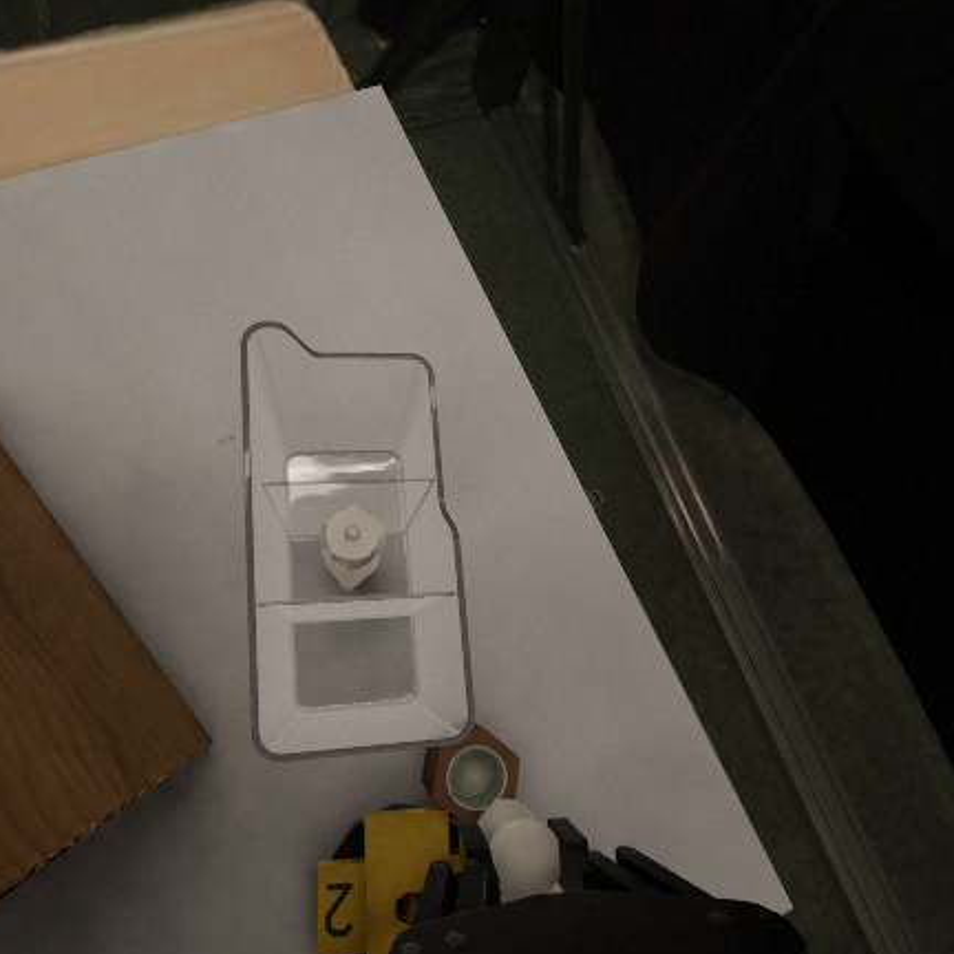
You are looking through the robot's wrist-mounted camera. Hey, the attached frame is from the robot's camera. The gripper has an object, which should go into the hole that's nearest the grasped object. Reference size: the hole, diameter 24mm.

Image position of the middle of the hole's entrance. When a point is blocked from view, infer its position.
(476,777)

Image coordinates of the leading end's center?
(506,830)

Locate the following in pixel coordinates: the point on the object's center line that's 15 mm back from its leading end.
(516,846)

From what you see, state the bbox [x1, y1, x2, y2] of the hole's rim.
[448, 748, 504, 807]

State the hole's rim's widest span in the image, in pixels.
60

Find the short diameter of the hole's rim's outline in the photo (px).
55

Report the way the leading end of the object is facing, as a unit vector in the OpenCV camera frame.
[-0.04, 0.14, 0.99]

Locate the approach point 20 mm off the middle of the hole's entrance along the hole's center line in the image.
(490,791)

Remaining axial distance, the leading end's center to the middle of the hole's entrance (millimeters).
Hard to tell at this size: about 9 to 33 mm. A closer look would help.

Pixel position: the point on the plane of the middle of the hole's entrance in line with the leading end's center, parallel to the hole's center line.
(493,816)

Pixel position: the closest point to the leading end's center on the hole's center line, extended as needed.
(488,789)

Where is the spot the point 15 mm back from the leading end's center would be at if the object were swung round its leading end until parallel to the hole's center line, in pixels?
(520,845)

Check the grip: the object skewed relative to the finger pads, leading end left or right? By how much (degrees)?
0°

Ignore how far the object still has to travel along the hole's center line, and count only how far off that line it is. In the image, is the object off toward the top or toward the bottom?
Bottom

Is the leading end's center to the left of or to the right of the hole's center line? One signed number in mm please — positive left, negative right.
-6.7
